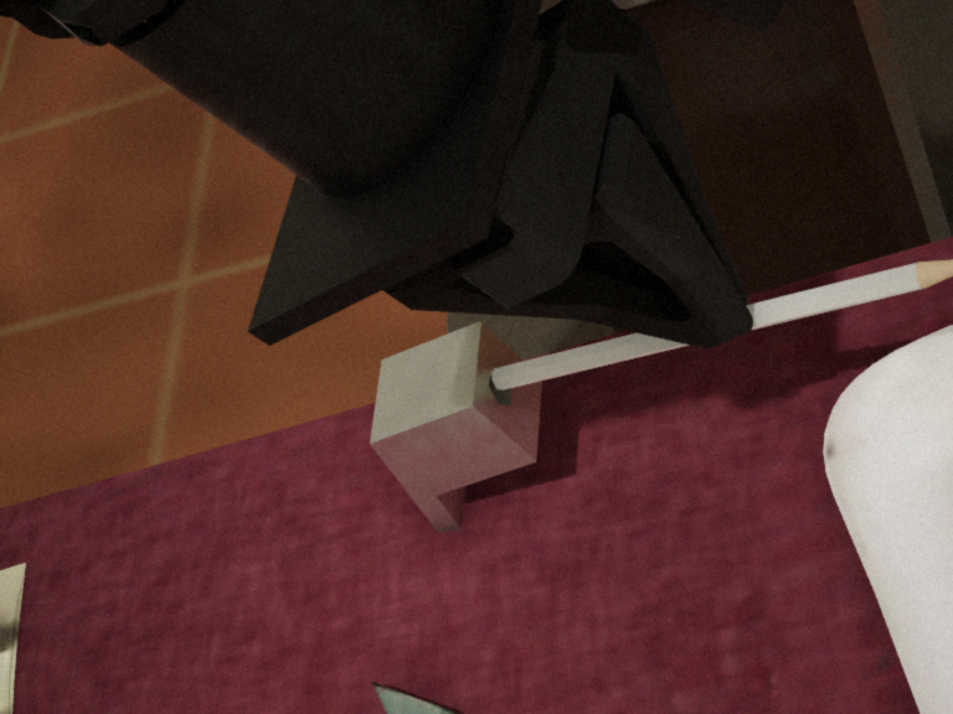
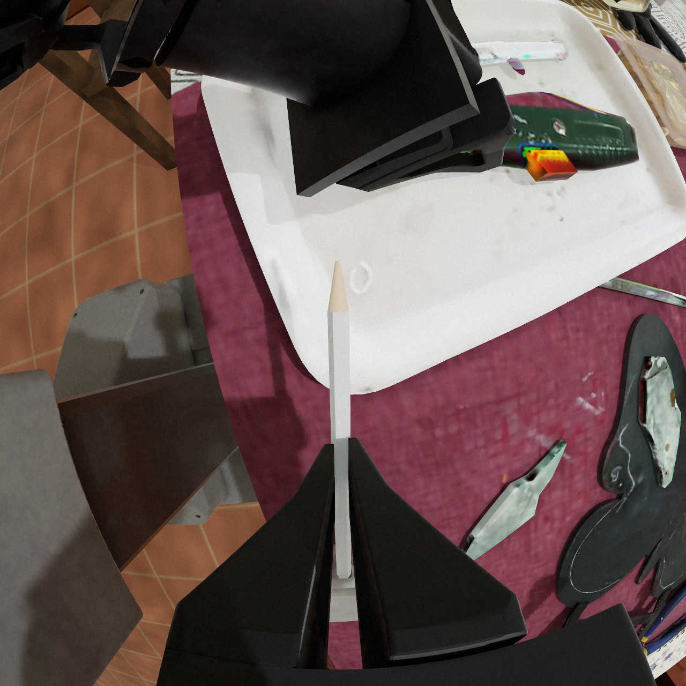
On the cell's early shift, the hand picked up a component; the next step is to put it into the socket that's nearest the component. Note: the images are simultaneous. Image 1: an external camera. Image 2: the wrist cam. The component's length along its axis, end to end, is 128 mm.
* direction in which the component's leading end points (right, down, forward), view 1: [-0.79, 0.20, 0.57]
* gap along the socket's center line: 1.7 mm
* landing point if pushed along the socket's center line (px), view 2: (344, 575)
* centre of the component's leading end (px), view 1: (498, 379)
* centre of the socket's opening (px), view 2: (344, 570)
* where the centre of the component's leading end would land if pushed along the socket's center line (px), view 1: (493, 381)
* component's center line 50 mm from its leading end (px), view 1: (668, 337)
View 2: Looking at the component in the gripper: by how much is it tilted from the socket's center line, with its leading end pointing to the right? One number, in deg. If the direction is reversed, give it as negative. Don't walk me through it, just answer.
-7
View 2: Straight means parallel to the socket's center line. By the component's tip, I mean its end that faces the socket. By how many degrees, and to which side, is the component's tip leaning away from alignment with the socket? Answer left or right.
7 degrees, left
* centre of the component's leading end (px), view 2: (343, 573)
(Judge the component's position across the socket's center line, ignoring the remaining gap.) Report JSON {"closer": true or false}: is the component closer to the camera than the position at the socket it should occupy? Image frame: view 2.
{"closer": true}
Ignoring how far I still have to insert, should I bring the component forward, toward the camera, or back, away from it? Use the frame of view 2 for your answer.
I should bring it back.
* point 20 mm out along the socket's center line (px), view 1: (565, 364)
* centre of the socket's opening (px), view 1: (500, 387)
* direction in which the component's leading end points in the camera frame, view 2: [0.02, 0.97, 0.26]
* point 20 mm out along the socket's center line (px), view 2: (338, 543)
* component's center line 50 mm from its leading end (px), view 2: (342, 492)
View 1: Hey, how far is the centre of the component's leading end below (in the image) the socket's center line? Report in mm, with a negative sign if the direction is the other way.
-2.2
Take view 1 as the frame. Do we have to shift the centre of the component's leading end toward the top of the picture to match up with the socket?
no
